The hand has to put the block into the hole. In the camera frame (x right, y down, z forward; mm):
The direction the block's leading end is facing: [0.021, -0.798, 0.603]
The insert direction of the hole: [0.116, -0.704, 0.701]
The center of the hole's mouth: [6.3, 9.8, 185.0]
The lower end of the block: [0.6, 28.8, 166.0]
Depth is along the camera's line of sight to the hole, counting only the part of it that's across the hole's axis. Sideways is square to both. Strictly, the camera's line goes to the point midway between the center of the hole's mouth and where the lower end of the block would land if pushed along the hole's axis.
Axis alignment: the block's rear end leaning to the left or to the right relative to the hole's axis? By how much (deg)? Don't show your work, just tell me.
6° right

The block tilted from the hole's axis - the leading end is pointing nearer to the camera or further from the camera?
nearer

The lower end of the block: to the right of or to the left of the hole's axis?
left
